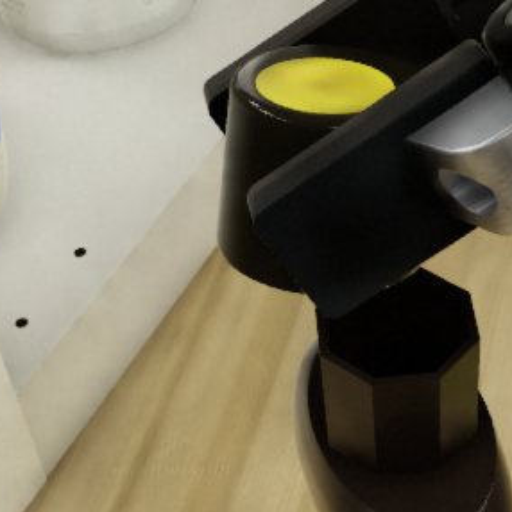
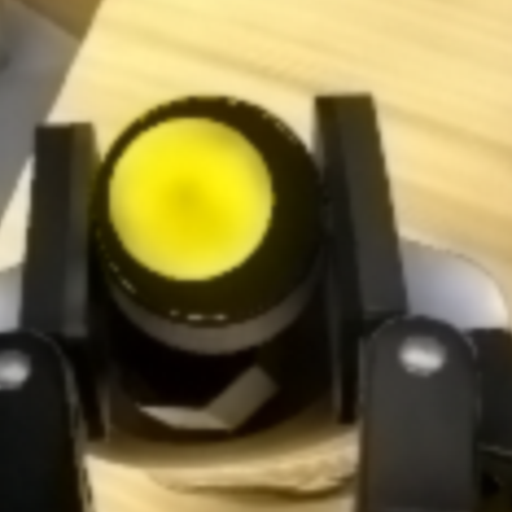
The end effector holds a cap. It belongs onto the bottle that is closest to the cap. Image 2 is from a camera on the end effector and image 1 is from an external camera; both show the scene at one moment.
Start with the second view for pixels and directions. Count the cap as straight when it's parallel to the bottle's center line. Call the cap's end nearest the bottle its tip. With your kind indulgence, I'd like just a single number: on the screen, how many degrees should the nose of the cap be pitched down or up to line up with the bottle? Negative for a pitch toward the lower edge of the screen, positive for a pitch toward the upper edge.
-9°

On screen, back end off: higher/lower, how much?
Lower, 9°

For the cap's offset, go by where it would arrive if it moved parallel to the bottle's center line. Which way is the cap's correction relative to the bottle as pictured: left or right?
Left

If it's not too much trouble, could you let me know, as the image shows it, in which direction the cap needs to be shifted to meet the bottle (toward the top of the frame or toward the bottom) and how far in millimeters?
Toward the bottom of the frame, 9 mm

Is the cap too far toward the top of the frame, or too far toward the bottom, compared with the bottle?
Too far toward the top

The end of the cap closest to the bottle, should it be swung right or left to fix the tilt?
It should be swung right.

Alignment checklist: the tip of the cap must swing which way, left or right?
right
